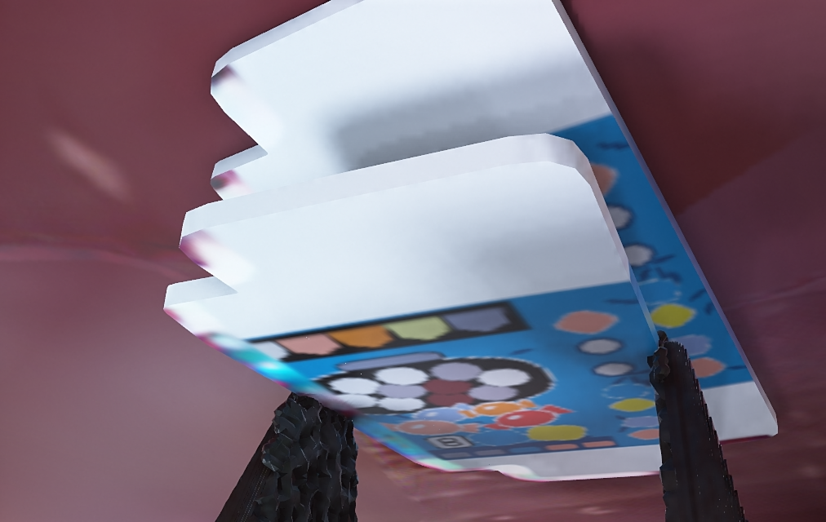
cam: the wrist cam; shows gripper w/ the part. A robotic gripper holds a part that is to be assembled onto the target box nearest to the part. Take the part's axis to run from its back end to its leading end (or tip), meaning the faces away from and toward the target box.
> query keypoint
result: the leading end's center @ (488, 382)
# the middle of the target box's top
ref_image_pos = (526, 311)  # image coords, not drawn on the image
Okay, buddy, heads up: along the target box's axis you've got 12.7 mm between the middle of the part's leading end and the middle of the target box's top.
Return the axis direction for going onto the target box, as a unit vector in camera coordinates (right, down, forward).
[0.08, -0.82, 0.57]
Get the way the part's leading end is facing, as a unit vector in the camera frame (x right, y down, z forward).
[0.02, -0.90, 0.44]
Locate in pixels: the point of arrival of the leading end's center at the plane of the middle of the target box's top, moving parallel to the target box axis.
(491, 318)
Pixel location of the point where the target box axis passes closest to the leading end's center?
(525, 376)
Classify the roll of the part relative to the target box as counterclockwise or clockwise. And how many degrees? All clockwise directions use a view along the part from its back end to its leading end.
8.8° clockwise
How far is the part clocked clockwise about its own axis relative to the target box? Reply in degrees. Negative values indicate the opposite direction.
8.8
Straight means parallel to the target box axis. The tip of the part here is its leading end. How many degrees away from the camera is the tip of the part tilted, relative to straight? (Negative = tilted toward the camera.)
-8.7°
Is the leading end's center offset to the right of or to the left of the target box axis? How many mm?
6.1 mm left
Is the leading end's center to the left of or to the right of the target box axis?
left
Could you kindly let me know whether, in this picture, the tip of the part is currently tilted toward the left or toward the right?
The tip is tilted toward the left.
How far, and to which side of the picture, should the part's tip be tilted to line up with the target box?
3.1° to the right
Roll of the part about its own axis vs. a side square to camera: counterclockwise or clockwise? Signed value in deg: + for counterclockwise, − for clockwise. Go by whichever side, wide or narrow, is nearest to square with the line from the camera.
17.3
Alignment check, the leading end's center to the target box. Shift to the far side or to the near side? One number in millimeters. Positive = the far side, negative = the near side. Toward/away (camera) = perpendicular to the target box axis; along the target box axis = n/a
-2.6
